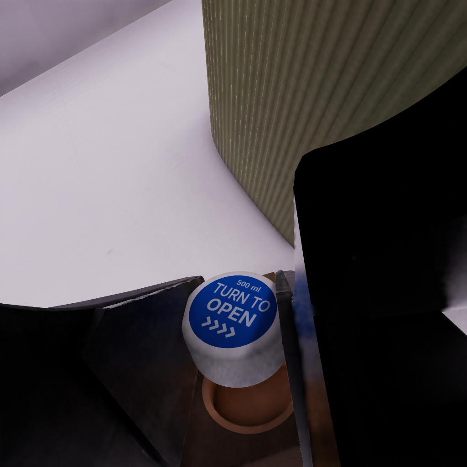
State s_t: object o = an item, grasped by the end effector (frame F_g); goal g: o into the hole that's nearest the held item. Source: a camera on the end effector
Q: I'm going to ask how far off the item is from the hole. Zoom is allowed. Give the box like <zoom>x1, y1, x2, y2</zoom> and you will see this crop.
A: <zoom>150, 197, 420, 467</zoom>
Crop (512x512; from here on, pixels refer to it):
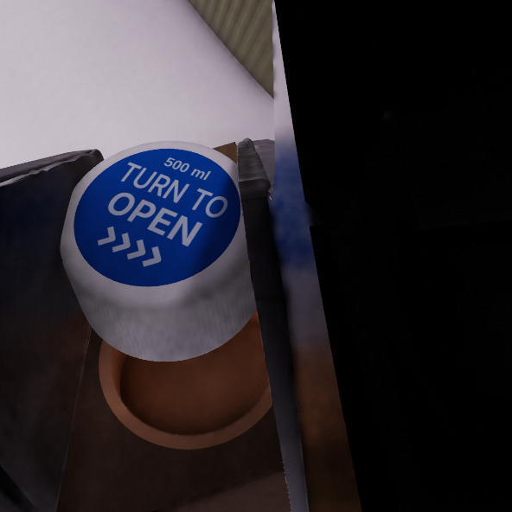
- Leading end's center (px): (171, 267)
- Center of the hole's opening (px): (191, 348)
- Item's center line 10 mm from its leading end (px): (161, 230)
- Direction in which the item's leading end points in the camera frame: [0.16, 0.77, 0.62]
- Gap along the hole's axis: 30 mm
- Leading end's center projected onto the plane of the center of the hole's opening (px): (197, 372)
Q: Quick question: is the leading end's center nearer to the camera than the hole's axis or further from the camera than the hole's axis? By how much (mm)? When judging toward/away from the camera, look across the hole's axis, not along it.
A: Nearer, 5 mm
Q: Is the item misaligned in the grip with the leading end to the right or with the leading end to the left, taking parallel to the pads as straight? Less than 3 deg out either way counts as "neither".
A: neither
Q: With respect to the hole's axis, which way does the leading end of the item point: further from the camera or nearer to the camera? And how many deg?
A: Further, 6 deg
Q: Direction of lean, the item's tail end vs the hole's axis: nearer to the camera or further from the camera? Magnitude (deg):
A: Nearer, 6 deg
